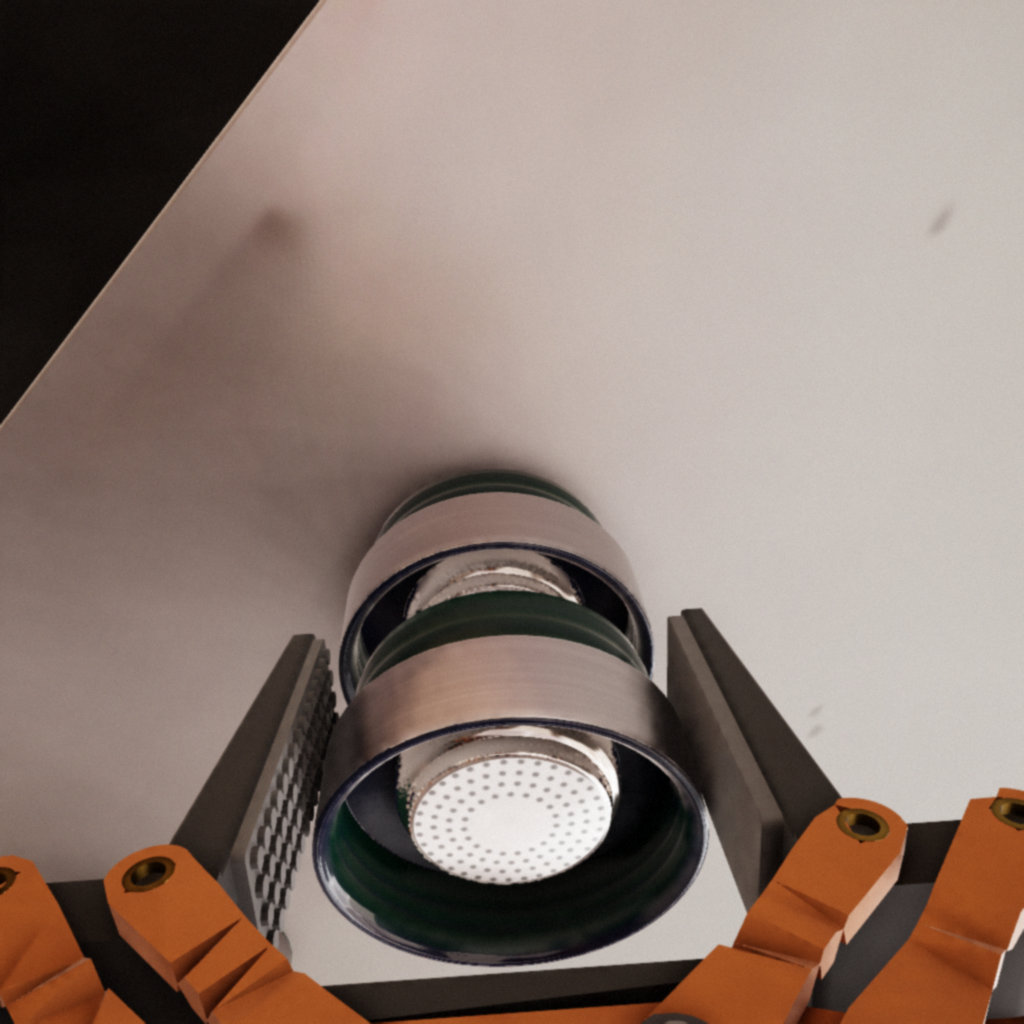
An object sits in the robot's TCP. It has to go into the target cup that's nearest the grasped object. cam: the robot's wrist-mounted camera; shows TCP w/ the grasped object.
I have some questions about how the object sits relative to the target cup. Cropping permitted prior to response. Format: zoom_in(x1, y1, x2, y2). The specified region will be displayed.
zoom_in(150, 360, 780, 990)
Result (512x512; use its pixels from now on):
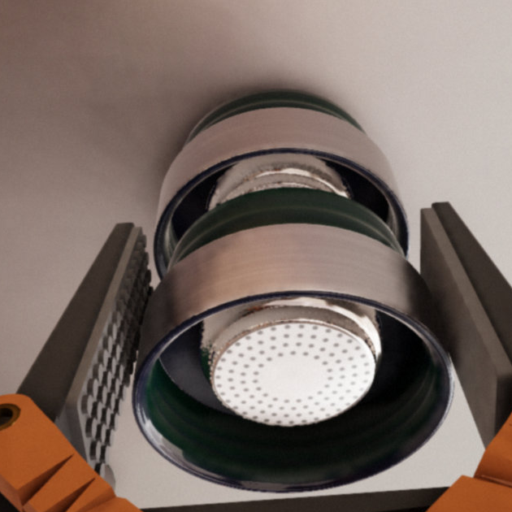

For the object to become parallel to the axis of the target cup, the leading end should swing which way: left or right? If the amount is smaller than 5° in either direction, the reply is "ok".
ok
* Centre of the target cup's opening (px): (283,254)
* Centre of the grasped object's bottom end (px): (287,277)
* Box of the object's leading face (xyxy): [169, 185, 402, 354]
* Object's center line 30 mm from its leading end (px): (292,377)
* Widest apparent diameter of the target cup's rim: 244 px
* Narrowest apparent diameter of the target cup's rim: 182 px
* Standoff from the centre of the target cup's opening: 8.4 mm
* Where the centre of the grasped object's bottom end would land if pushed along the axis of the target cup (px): (285,254)
